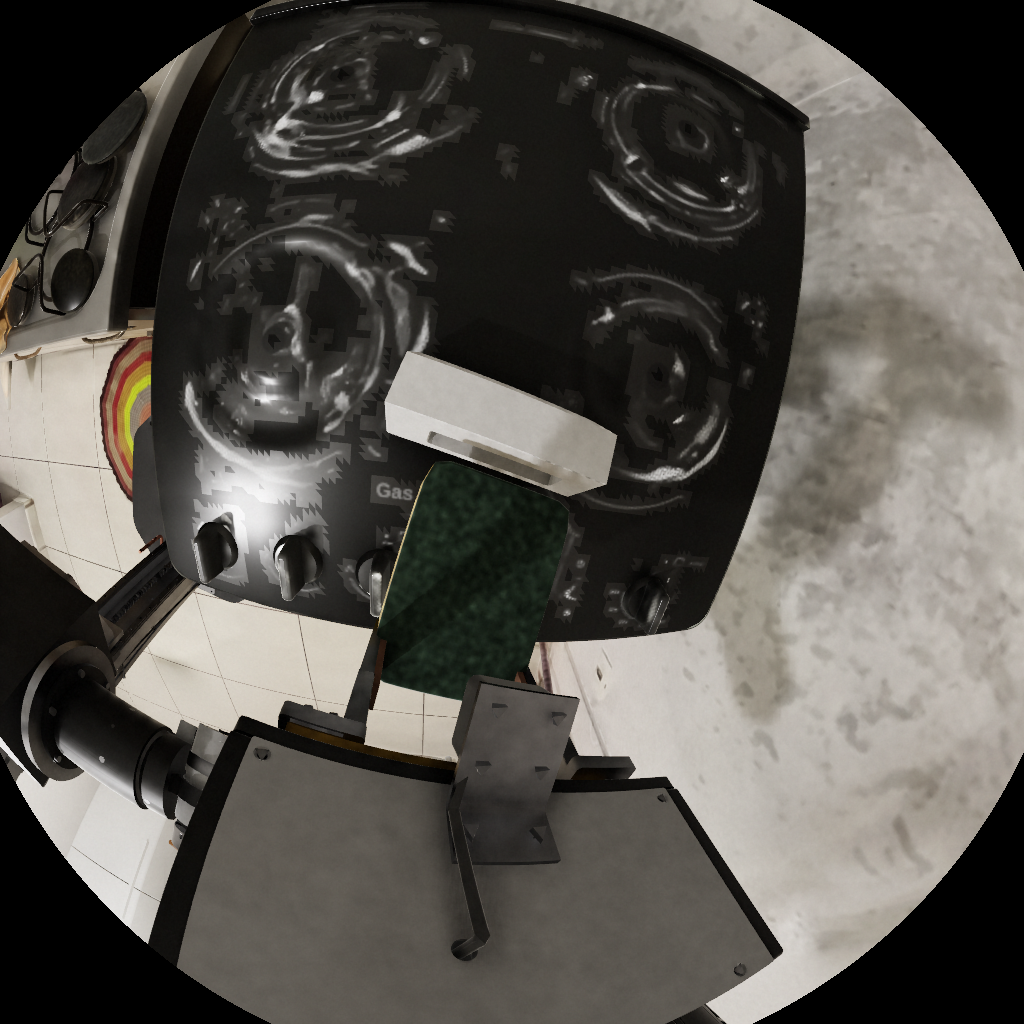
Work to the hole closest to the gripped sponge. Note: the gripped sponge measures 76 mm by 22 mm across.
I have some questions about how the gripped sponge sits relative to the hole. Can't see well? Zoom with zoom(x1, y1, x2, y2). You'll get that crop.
zoom(340, 300, 730, 690)
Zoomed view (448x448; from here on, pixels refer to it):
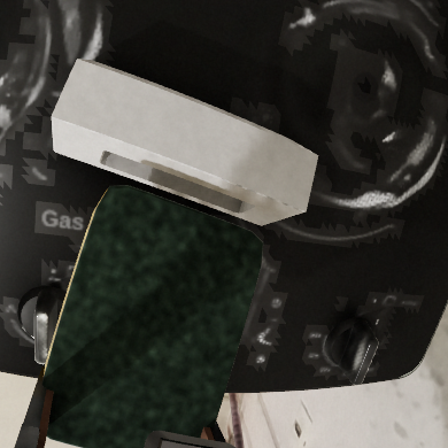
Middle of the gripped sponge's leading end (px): [186, 210]
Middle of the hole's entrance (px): [176, 183]
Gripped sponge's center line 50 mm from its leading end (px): [152, 320]
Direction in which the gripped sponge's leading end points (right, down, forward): [0.28, -0.94, 0.17]

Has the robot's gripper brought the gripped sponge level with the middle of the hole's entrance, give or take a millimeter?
No
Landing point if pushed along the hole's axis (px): [195, 179]

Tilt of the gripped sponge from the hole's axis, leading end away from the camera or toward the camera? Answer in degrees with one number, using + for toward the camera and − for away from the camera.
+1

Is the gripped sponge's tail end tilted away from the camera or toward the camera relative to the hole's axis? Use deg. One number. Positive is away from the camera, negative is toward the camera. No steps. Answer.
+1

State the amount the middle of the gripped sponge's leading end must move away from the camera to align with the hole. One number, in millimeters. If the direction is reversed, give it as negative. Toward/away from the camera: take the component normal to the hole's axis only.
+15.4

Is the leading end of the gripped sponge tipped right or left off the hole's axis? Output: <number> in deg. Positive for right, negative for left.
0
